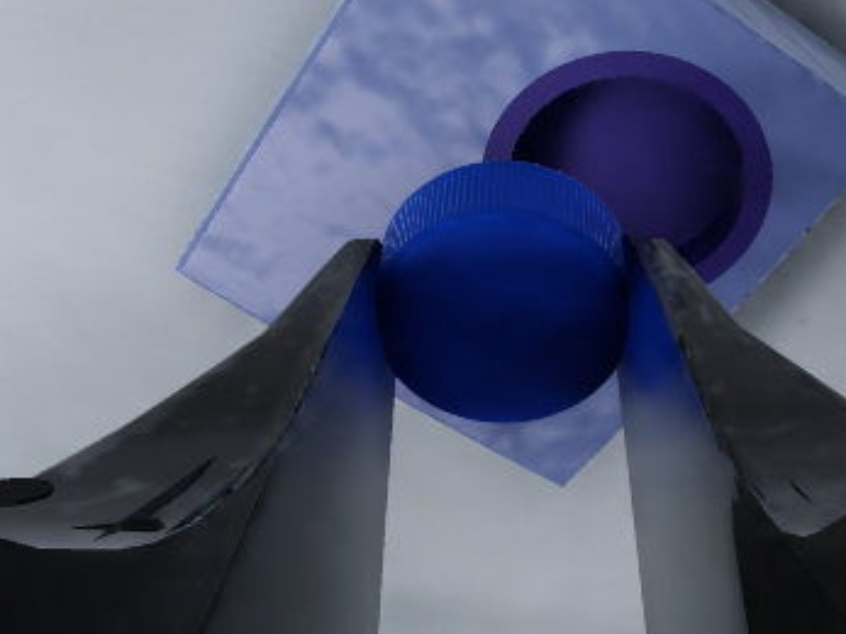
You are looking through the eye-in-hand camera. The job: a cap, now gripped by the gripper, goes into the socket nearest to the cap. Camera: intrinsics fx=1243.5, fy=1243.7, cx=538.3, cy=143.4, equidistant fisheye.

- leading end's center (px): (503, 270)
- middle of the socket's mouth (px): (627, 185)
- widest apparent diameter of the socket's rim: 239 px
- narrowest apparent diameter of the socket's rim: 208 px
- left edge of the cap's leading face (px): (378, 268)
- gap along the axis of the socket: 23 mm
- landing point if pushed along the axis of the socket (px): (514, 179)
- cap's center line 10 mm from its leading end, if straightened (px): (498, 317)
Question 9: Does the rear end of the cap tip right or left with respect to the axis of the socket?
right
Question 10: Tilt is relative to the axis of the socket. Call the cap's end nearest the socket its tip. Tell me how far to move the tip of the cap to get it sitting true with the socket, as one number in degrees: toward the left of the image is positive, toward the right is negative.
-3°
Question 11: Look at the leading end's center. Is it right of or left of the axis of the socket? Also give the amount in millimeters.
16 mm left
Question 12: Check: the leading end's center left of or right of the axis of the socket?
left
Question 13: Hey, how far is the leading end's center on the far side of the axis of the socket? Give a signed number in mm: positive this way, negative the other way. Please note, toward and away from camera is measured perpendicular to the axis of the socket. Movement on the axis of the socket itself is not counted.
0
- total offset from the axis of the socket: 16 mm
